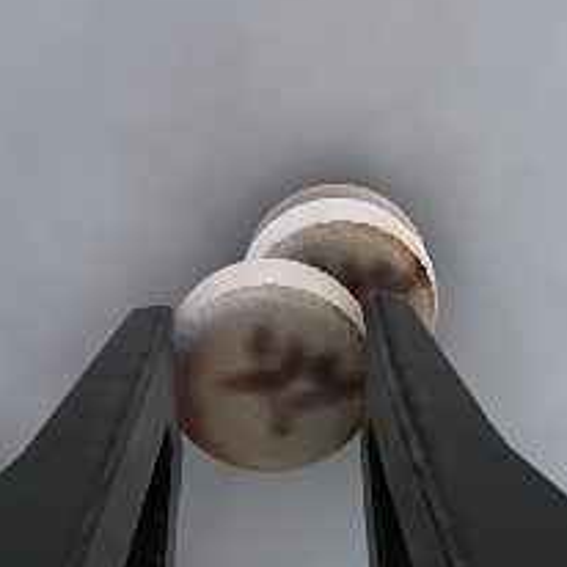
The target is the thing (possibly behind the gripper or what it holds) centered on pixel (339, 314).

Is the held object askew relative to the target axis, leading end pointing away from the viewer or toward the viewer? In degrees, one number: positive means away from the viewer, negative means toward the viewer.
+3.1

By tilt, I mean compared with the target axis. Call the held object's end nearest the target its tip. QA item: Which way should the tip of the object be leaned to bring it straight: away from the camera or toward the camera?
The tip should be leaned 3.1° toward the camera.

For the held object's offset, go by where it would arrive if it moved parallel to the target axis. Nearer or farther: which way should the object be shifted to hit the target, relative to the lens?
Nearer
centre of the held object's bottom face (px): (270, 351)
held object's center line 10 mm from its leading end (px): (269, 385)
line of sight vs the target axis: 25.2°
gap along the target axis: 1.7 mm
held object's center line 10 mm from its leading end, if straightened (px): (270, 389)
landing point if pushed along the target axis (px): (270, 345)
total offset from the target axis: 9.9 mm
